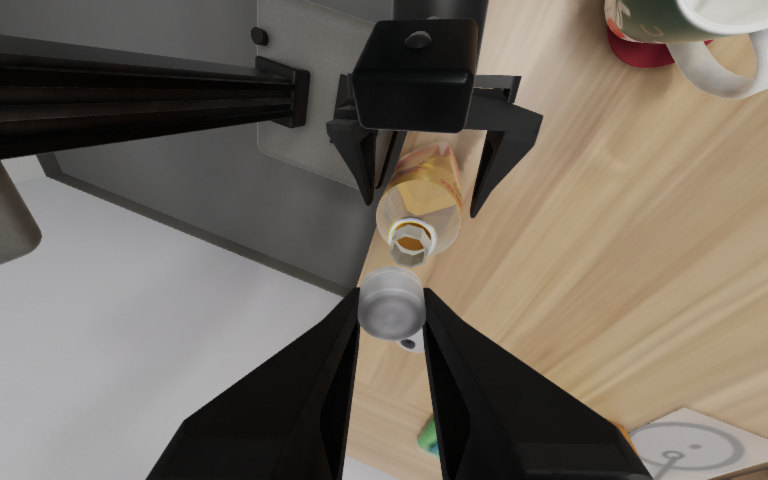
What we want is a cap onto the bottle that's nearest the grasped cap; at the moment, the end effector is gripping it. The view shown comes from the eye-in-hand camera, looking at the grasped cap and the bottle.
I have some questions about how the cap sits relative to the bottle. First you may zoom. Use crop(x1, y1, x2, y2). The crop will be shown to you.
crop(320, 210, 460, 350)
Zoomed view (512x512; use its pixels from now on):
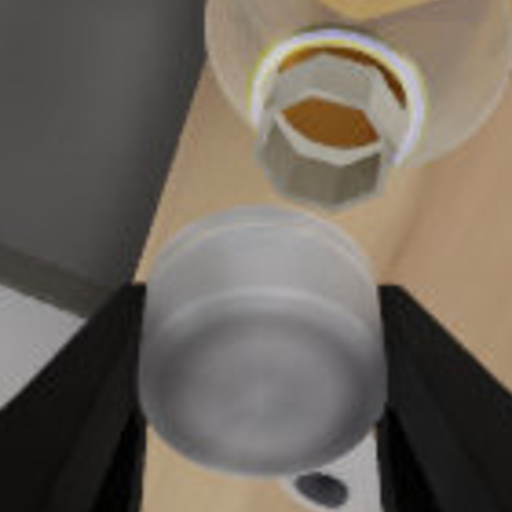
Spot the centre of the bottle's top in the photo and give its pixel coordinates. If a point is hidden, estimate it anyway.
(322, 153)
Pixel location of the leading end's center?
(260, 303)
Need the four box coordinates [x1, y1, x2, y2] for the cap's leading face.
[143, 205, 378, 391]
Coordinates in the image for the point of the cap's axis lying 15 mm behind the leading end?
(262, 389)
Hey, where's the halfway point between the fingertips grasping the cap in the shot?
(260, 321)
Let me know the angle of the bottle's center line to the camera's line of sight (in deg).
33°
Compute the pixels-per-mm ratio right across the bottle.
6.2
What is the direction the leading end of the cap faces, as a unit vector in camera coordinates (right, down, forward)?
[0.02, -0.46, 0.89]
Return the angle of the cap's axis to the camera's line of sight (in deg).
39°
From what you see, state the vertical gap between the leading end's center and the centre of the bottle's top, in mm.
37.3 mm
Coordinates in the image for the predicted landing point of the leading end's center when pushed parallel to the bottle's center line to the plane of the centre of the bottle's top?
(308, 149)
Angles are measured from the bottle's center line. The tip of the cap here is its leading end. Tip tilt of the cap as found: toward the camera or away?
As found, the tip is tilted 6° away from the camera.
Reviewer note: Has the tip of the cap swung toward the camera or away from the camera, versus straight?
The tip has swung 6° away from the camera.
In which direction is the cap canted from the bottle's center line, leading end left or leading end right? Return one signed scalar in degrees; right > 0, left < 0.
-12
